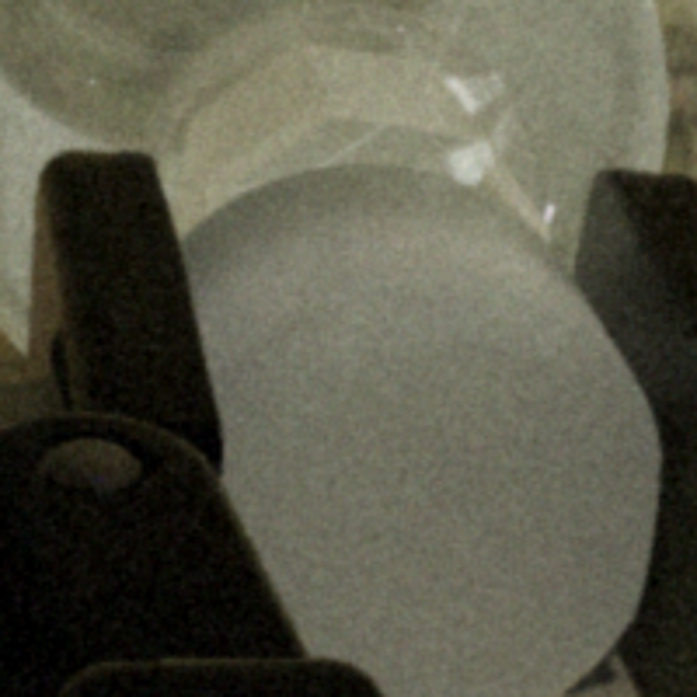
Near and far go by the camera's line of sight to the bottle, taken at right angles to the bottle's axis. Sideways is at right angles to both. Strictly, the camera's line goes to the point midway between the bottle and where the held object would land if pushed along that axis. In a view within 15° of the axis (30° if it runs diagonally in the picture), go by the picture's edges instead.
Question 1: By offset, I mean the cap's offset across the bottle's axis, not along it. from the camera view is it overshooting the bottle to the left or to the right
to the left
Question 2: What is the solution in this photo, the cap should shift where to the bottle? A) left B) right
B
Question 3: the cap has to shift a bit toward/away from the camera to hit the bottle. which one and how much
toward, 2.3 mm
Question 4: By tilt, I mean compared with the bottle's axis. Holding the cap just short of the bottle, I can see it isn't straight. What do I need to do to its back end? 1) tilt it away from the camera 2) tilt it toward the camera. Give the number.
2
